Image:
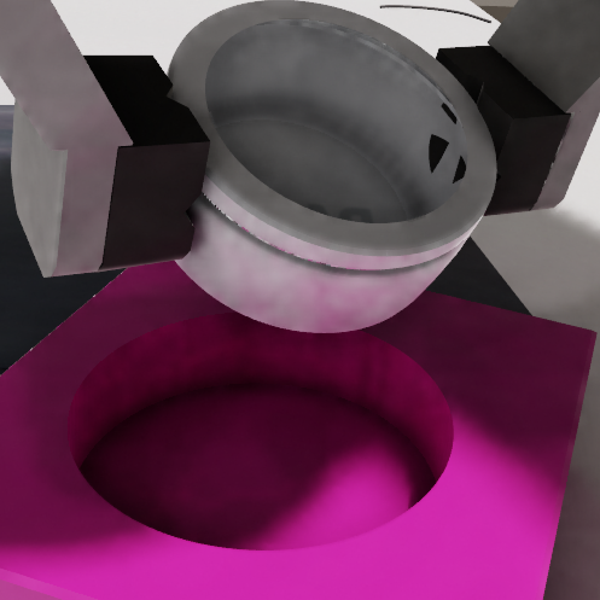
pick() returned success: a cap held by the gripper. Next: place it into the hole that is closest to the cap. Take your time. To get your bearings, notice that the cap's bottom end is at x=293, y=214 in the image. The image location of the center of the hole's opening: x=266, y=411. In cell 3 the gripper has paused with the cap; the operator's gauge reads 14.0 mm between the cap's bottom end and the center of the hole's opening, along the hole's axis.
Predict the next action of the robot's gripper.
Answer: Tilt the cap's rear end 14 deg left and 23 deg away from the camera, pivoting on its bottom. Shift the cap 1.3 mm left and 22.6 mm toward the camera. Then slide it straight in.
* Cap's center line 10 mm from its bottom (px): x=317, y=163
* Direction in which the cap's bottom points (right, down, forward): [-0.38, 0.64, 0.67]
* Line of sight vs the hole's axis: 53 deg
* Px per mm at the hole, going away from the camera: 5.4
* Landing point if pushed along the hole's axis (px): x=285, y=308
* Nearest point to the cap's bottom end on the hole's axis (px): x=274, y=304
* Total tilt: 27 deg
